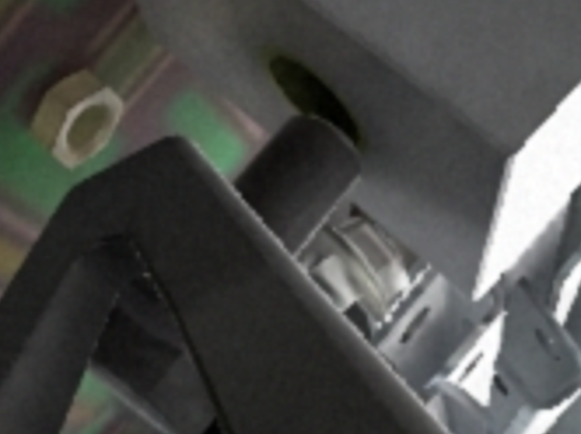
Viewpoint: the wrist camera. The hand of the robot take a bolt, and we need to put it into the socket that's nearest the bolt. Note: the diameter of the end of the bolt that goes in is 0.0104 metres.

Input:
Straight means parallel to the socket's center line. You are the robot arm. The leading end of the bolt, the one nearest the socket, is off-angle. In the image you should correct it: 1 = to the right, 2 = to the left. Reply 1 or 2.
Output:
1

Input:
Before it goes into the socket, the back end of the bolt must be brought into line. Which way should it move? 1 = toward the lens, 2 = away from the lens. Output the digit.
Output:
2

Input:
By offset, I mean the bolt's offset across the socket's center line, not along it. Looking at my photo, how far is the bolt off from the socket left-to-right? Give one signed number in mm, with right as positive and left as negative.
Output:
+4.4 mm
